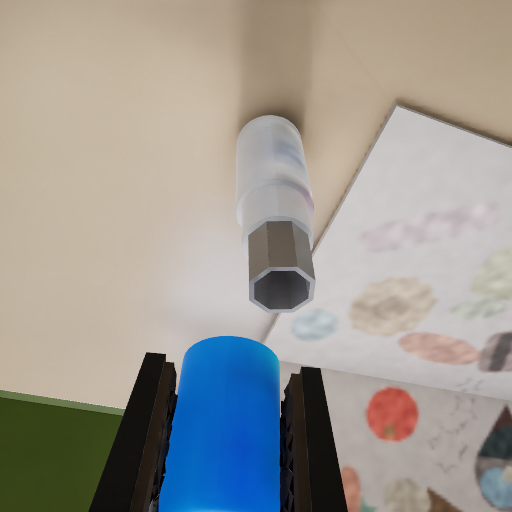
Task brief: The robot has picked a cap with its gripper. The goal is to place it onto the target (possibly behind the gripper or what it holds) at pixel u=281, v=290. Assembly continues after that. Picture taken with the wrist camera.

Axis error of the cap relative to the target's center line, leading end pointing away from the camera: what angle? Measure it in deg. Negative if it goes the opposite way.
-2
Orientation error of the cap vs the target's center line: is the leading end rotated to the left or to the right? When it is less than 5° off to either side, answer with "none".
none
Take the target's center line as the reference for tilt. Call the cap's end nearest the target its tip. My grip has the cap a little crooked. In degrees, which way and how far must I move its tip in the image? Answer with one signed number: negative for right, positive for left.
3°
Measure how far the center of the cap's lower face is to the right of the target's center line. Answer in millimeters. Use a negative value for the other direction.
-14
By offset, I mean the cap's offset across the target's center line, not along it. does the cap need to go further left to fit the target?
no
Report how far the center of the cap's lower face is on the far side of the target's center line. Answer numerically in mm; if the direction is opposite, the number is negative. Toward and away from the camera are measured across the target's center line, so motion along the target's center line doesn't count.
6
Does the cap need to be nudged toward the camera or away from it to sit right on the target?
Toward it
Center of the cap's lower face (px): (231, 364)
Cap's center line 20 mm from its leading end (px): (224, 442)
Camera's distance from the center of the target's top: 12.9 cm
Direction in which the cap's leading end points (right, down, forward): [0.03, -0.69, 0.72]
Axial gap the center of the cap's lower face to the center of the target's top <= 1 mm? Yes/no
No
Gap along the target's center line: 19 mm
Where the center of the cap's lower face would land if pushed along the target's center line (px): (232, 308)
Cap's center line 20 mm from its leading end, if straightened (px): (230, 441)
